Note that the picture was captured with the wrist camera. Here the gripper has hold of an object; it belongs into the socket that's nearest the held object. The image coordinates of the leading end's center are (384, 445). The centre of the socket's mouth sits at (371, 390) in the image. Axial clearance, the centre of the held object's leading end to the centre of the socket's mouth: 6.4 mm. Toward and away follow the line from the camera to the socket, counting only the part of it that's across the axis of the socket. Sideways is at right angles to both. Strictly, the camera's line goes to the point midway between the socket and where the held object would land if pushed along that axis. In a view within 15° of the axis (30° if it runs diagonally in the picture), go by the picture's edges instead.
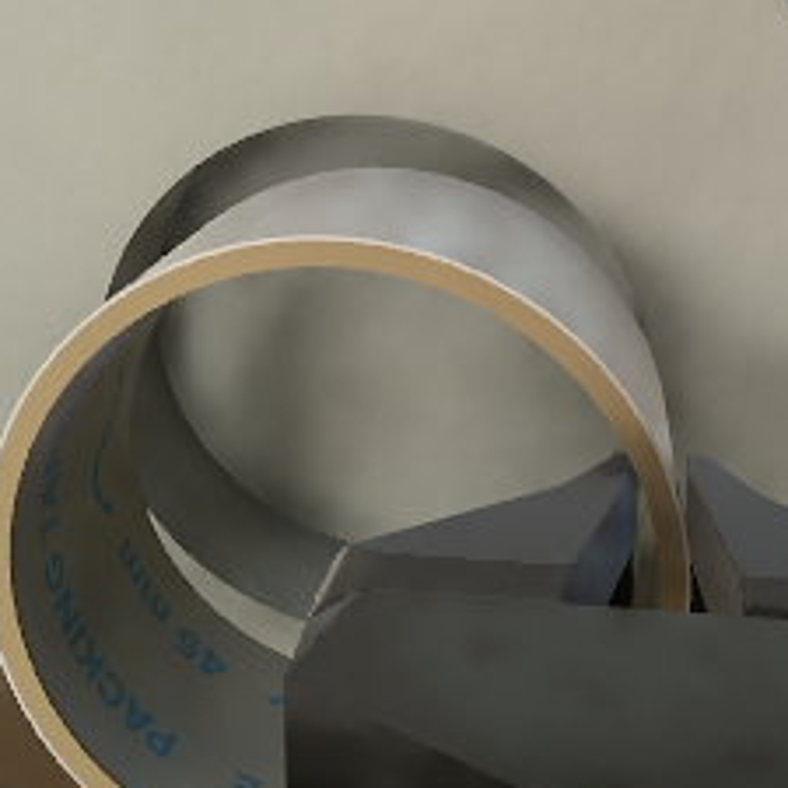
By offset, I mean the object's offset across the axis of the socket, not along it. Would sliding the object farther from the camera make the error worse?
Yes
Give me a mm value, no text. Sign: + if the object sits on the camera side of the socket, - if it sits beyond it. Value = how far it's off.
-4.3
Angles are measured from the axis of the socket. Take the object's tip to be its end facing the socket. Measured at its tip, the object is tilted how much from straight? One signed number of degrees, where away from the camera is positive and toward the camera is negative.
+5°
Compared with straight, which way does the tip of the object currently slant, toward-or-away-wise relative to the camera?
Away from the camera
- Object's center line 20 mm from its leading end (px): (363, 499)
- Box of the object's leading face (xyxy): [109, 168, 667, 700]
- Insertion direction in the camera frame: [0.10, -0.29, 0.95]
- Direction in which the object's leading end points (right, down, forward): [0.06, -0.21, 0.98]
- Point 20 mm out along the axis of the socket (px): (345, 449)
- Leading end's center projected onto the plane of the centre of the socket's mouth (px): (392, 426)
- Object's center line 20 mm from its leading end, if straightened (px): (359, 511)
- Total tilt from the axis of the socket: 5°
